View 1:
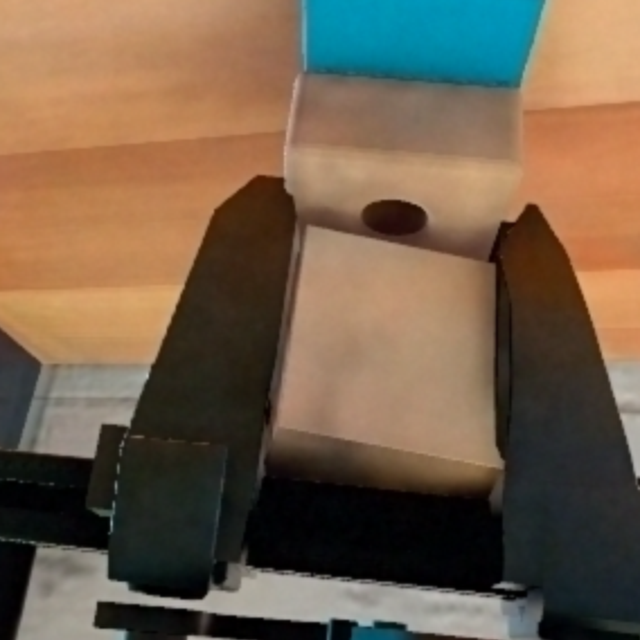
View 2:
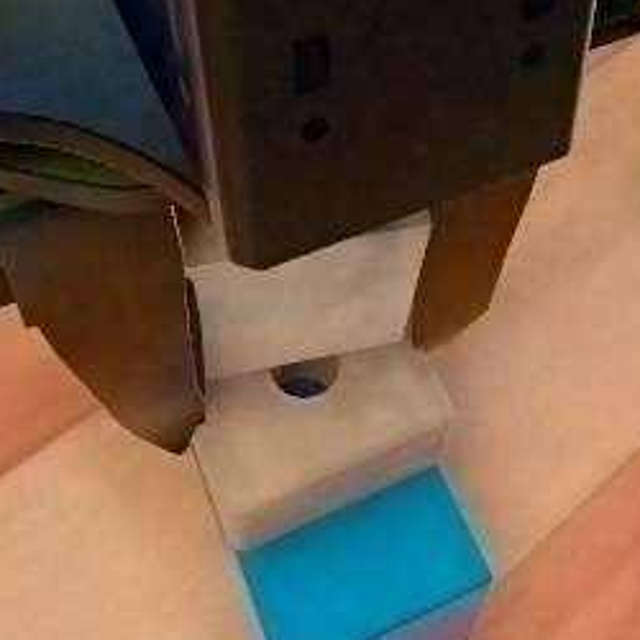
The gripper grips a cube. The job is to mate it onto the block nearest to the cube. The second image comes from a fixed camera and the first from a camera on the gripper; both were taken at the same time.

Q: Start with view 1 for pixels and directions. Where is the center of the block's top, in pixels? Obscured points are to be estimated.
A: [394, 223]

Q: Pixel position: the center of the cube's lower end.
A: [388, 301]

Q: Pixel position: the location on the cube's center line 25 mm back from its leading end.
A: [375, 465]

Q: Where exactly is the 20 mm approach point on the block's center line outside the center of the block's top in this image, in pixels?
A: [384, 356]

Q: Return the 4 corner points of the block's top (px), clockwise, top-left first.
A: [281, 148], [527, 169], [488, 285], [287, 266]

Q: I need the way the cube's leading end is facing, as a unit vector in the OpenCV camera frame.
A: [0.12, -0.80, 0.58]

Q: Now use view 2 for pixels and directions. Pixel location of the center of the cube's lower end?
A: [264, 260]

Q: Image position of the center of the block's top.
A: [301, 358]

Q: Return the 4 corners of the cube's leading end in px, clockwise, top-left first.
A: [137, 185], [348, 151], [402, 341], [165, 389]

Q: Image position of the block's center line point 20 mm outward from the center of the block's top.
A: [303, 274]

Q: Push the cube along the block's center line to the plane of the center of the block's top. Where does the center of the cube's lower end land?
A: [265, 283]

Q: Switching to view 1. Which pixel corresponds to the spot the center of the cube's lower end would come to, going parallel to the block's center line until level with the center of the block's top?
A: [390, 266]

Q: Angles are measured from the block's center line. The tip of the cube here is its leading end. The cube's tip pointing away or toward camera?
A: away

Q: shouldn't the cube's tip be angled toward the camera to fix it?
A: yes

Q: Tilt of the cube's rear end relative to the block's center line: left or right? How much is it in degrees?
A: 0.0 degrees

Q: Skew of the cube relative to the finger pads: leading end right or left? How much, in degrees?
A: right, 0.4 degrees

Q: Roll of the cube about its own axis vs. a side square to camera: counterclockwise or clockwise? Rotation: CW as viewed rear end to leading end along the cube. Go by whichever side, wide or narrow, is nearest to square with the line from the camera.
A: clockwise

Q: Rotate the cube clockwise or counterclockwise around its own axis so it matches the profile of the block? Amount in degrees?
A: counterclockwise, 10.8 degrees

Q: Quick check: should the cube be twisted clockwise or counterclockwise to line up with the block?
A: counterclockwise

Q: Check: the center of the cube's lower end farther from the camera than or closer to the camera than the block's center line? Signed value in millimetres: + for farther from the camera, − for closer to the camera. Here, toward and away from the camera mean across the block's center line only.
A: 11.8

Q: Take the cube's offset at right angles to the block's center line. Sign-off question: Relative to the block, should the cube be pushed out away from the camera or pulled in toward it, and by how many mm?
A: In toward the camera, 11.8 mm
